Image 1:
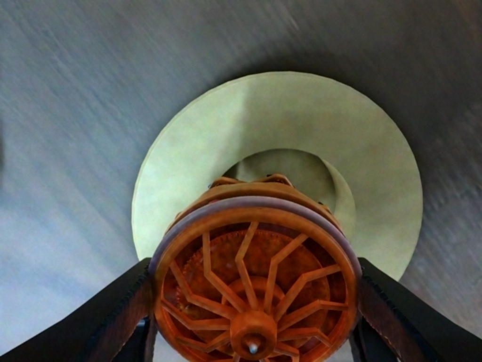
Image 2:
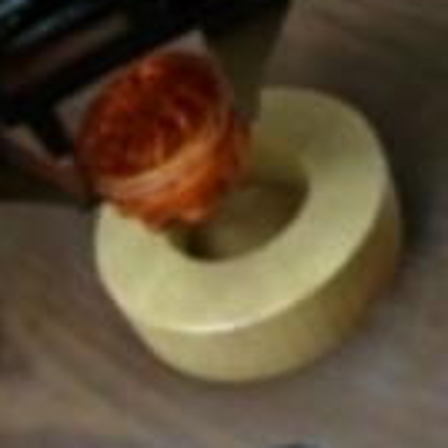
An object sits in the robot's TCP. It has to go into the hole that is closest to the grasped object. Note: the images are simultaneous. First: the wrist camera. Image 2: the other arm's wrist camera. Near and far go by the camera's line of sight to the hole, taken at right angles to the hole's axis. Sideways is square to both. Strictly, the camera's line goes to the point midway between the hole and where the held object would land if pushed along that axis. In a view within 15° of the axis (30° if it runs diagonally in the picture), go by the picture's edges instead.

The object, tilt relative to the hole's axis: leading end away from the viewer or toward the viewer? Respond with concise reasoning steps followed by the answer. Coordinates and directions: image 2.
If it were straight, the object would be seen about 52° from end-on
It's seen about 47° from end-on
Its rear end leans 52 - 47 = 5° toward the viewer, so its leading end points away from the viewer
Answer: Away
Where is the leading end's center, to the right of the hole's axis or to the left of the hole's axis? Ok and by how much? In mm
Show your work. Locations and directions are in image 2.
Leading end at (180, 164), hole at (233, 195)
Gap along the axis ≈ 20.2 mm
Pushed straight in, it lands at (203, 209)
Its miss has a component of 33.3 px to the left
Scale that way ≈ 3.03 px/mm
Offset = 33.3 / 3.03 = 11.0 mm
Answer: 11.0 mm left
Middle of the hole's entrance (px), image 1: (280, 224)
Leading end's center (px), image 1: (254, 251)
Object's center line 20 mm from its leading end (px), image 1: (253, 294)
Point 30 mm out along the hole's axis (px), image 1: (298, 265)
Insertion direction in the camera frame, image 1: [-0.06, -0.25, 0.97]
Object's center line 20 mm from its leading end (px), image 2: (152, 121)
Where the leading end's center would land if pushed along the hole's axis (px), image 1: (248, 225)
